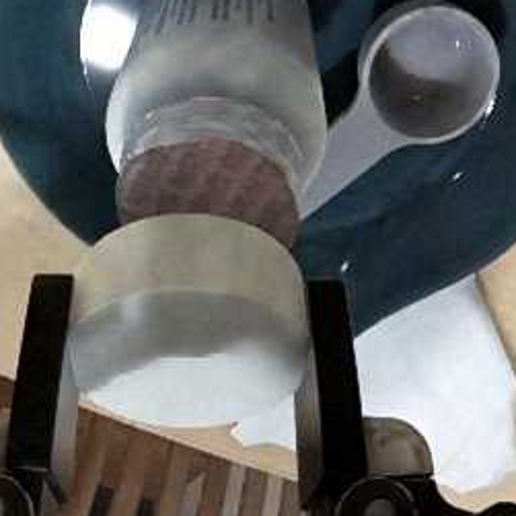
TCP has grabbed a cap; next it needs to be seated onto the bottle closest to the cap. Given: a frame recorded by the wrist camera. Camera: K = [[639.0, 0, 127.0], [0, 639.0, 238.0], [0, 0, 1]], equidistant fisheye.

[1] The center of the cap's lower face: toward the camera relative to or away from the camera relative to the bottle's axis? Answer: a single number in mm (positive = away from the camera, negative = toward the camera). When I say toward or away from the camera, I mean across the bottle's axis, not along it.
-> 9
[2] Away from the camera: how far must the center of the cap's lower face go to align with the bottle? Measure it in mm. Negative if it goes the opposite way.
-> -9
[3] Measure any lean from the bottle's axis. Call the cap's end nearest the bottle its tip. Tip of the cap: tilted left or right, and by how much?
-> Left by 6°
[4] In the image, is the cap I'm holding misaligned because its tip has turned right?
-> No
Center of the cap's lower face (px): (188,297)
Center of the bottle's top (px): (208,213)
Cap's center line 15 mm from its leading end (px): (187,362)
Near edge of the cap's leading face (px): (198,212)
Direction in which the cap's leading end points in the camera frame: [0.07, -0.70, 0.71]
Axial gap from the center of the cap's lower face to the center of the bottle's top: 14 mm
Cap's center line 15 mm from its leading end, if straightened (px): (178,361)
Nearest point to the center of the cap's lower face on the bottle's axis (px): (202,265)
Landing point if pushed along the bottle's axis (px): (195,246)
